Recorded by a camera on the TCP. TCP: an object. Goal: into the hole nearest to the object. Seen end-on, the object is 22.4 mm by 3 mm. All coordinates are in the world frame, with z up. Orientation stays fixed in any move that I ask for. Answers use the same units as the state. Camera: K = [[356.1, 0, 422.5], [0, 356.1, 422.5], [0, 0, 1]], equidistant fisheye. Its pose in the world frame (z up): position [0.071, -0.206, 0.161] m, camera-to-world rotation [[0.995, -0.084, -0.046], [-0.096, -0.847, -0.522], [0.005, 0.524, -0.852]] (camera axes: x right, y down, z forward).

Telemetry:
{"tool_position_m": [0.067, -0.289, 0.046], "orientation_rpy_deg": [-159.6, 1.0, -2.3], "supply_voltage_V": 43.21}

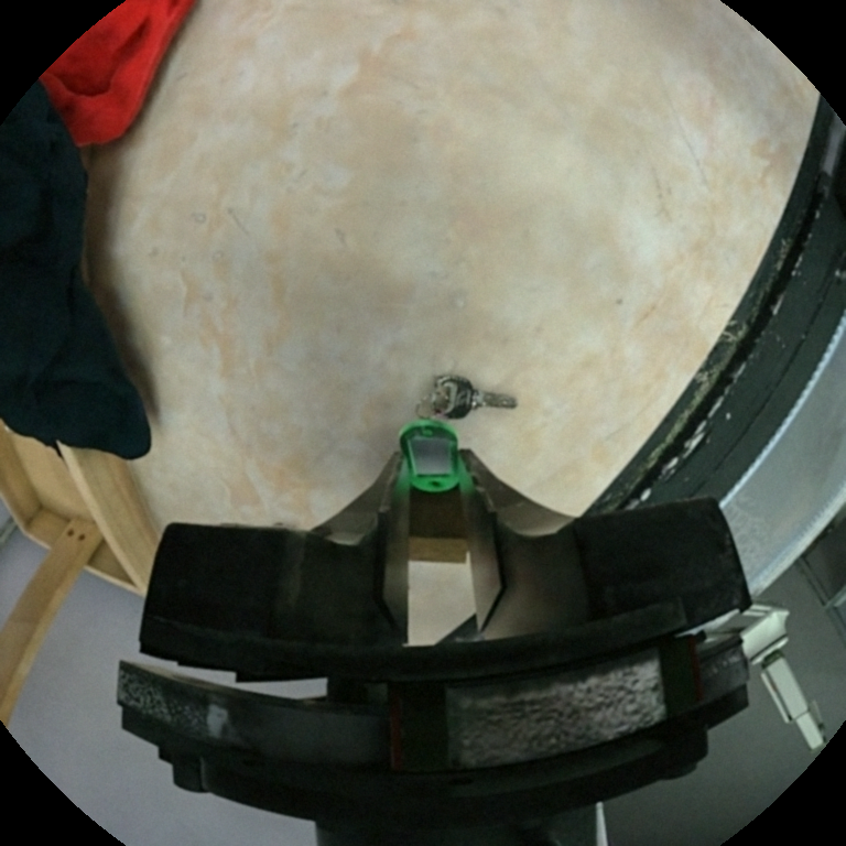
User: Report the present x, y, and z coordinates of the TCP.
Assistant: [0.067, -0.289, 0.046]
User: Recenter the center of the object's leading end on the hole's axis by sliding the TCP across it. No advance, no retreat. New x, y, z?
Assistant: [0.067, -0.286, 0.038]
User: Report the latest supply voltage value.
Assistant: 43.21 V
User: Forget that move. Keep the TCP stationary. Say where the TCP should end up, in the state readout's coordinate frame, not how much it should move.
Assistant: [0.067, -0.289, 0.046]
